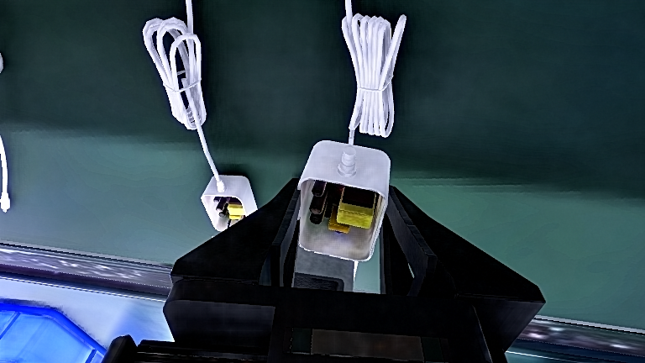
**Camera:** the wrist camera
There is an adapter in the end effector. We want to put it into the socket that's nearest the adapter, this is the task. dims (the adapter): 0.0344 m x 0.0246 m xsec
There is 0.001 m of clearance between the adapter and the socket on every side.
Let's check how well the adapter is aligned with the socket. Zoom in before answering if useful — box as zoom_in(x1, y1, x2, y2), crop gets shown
zoom_in(180, 73, 470, 363)
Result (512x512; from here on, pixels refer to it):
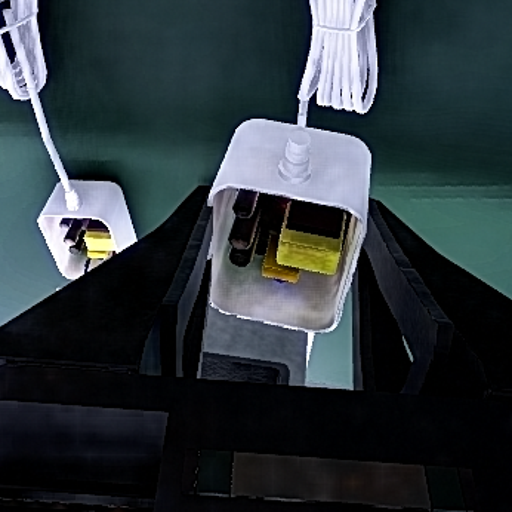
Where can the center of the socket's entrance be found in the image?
[227, 395]
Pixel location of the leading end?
[277, 287]
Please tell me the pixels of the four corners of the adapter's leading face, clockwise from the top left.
[236, 243], [334, 264], [323, 336], [215, 312]
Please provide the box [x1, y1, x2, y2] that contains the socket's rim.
[167, 354, 283, 441]
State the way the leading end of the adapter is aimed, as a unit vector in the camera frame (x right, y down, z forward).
[-0.07, 0.70, 0.71]
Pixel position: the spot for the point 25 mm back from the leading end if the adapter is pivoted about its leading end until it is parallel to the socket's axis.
[287, 224]
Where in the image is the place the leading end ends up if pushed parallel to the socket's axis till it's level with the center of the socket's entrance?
[258, 400]
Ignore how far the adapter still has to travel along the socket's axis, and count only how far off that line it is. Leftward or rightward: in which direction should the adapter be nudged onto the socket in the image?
Leftward
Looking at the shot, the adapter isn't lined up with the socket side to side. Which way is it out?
Right
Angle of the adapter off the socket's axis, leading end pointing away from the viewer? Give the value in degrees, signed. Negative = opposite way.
2
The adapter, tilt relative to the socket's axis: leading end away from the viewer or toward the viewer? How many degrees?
Away, 2°
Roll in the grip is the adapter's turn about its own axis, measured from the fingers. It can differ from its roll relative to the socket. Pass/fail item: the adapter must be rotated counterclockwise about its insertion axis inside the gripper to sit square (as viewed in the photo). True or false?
True
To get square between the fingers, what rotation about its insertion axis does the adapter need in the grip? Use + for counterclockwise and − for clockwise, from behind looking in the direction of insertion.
9°
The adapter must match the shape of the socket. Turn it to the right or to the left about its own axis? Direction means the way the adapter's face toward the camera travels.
Right
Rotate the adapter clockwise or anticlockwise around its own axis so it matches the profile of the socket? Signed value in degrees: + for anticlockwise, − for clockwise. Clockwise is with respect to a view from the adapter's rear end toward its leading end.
5
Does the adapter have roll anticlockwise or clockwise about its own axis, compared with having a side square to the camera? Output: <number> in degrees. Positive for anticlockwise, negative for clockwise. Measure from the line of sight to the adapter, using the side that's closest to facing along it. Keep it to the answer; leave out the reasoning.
-3
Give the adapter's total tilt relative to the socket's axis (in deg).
2°
